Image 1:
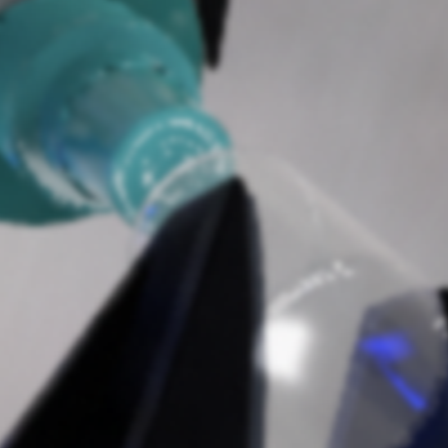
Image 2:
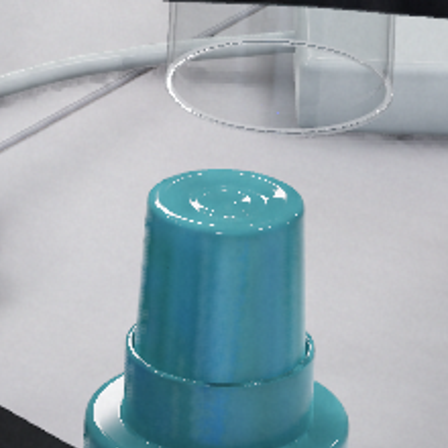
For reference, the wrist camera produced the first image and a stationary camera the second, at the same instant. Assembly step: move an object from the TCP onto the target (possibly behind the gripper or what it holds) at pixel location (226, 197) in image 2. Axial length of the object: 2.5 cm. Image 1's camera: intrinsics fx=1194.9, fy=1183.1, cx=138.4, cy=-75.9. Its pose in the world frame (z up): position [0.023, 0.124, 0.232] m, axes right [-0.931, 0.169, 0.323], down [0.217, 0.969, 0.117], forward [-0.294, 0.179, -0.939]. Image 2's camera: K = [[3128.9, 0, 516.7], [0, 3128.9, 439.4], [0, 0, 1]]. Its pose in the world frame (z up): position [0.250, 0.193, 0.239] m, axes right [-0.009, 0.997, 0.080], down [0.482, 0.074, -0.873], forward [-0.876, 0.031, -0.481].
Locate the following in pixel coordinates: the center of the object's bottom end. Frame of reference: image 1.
x=226, y=248
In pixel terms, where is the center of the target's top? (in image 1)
x=175, y=173
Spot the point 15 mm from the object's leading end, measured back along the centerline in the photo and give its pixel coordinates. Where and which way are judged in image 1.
x=291, y=315
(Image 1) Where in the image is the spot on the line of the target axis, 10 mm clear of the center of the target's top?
x=210, y=205
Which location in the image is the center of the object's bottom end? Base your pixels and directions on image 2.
x=279, y=88
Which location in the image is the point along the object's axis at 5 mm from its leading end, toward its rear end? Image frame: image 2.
x=281, y=36
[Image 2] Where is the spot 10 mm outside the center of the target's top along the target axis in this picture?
x=230, y=96
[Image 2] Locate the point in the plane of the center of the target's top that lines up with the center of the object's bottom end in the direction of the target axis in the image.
x=273, y=199
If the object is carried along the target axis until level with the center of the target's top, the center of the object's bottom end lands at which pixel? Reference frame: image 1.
x=185, y=210
